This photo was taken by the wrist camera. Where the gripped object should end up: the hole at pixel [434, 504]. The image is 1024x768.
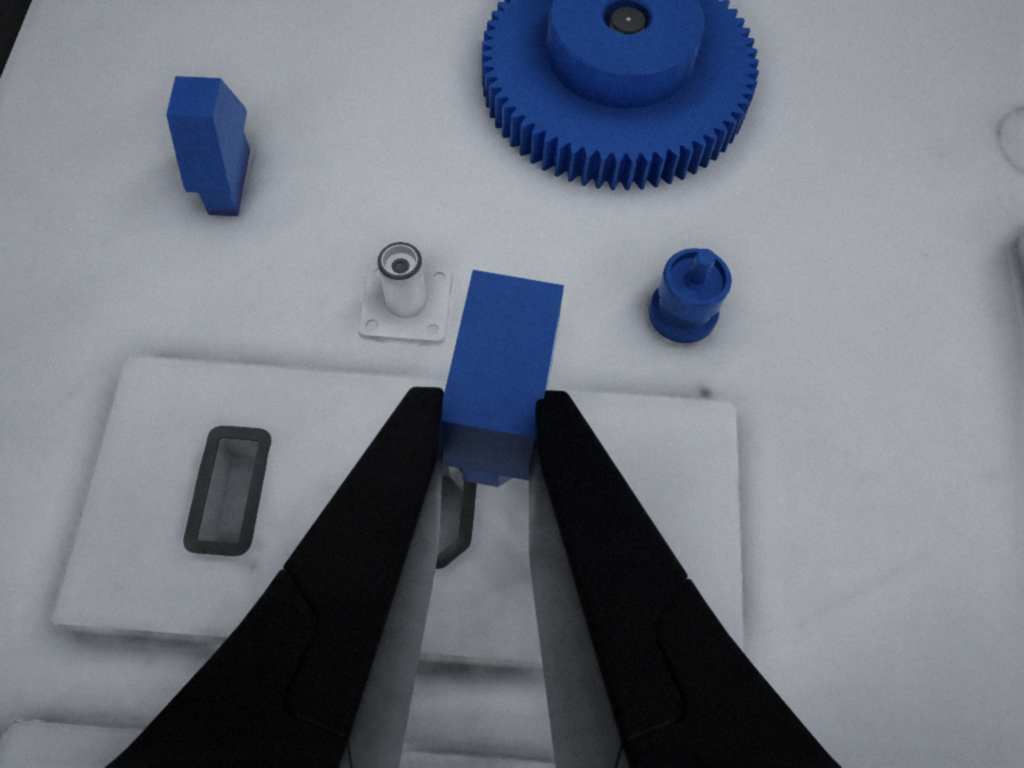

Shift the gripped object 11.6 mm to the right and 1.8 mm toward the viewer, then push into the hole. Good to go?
No. That move goes the wrong way. Roll the gripped object 8° anticlockwise, as seen from its top. Shift the gripped object 11.6 mm to the left and 1.8 mm toward the viewer. Then slide it straight in.

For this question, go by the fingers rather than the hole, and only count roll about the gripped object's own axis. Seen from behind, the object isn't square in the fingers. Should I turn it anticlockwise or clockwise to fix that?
anticlockwise

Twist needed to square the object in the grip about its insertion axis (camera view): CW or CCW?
CCW

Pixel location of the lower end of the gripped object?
[500, 429]

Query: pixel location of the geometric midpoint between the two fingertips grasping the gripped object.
[478, 418]

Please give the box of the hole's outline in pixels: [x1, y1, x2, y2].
[402, 454, 463, 555]

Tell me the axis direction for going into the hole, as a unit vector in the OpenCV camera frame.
[-0.03, 0.42, 0.91]

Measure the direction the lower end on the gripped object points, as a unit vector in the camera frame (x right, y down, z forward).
[-0.03, 0.40, 0.92]

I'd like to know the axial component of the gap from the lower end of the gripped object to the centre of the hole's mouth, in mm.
28.7

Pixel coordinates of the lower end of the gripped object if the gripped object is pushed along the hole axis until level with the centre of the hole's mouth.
[498, 489]

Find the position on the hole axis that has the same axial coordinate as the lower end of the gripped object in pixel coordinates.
[424, 446]
